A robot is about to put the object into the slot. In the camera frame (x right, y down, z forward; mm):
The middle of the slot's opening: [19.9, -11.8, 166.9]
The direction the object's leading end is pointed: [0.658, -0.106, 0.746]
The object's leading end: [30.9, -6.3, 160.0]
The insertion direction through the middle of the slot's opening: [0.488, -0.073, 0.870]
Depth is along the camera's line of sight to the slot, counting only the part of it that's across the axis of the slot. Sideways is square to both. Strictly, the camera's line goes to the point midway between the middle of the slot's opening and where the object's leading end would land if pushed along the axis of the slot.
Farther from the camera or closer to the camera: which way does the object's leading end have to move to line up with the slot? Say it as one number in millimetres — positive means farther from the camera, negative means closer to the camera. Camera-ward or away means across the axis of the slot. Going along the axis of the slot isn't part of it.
13

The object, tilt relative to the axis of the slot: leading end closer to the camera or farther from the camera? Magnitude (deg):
12 deg closer

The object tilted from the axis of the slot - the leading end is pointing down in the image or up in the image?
up

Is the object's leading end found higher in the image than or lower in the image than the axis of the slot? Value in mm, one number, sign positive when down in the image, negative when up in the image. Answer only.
6
